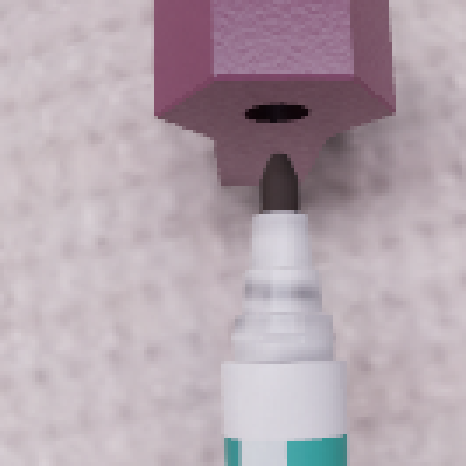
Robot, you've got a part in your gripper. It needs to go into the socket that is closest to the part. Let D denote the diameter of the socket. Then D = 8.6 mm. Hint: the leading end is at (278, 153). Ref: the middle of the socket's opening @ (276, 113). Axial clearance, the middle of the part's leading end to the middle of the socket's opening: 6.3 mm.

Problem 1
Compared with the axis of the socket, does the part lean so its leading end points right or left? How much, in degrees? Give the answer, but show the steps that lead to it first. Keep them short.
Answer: Leading end at (278, 153)
30 mm back along its center line: (284, 387)
If it were straight, that would be at (287, 387)
The difference has a component of 2.5 px left
At about 7.94 px/mm, that's 2.5 / 7.94 = 0.3 mm
Its rear end leans asin(0.3 / 30) = 1° that way, so its leading end points right
Final answer: right, 1°
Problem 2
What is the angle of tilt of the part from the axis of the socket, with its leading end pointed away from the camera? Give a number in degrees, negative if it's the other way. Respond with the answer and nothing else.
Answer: 1
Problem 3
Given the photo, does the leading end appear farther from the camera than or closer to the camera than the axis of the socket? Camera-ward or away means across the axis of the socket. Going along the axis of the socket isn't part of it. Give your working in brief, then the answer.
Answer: Leading end at (278, 153), socket at (276, 113)
Gap along the axis ≈ 6.3 mm
Pushed straight in, it lands at (277, 107)
Its miss has a component of 5.5 px closer to the camera
Scale that way ≈ 2.23 px/mm
Offset = 5.5 / 2.23 = 2.5 mm
Final answer: closer
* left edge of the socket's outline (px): (243, 114)
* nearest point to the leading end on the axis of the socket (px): (278, 158)
